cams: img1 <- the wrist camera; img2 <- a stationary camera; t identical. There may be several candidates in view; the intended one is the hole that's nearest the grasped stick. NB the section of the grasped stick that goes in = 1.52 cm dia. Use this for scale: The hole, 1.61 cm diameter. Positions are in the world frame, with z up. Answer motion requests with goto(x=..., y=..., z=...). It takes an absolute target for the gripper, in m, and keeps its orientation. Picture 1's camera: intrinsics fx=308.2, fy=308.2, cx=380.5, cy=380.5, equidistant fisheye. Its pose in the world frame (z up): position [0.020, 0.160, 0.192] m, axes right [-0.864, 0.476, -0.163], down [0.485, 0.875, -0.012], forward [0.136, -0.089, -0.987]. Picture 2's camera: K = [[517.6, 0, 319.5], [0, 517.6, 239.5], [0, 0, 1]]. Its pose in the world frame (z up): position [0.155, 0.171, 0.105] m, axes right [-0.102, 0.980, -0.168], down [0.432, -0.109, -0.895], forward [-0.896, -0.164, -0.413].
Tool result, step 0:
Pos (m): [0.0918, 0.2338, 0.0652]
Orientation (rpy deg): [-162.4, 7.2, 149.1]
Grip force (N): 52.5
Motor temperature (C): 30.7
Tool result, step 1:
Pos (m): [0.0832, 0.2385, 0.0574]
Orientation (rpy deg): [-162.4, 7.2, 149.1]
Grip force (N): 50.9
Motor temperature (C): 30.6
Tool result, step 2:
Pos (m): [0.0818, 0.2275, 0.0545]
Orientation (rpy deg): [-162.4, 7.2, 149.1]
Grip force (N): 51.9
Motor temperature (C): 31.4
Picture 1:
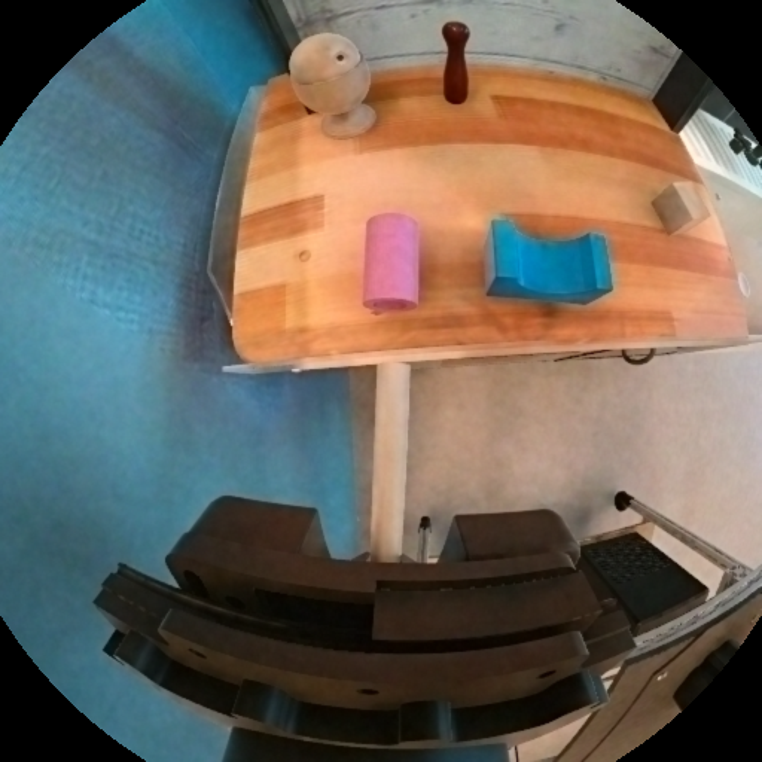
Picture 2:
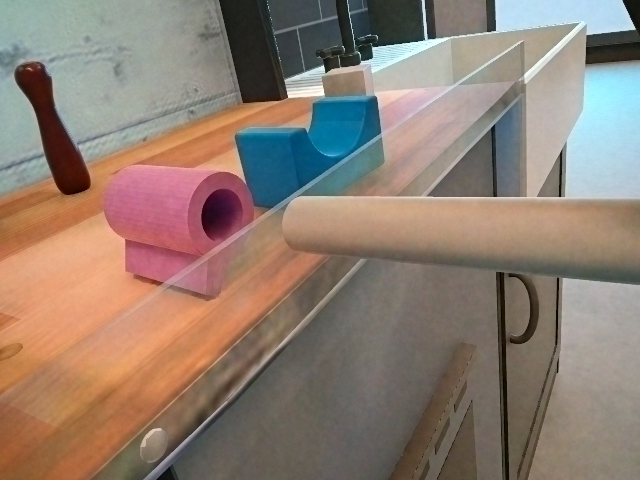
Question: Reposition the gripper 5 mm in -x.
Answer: goto(x=0.0768, y=0.2275, z=0.0545)
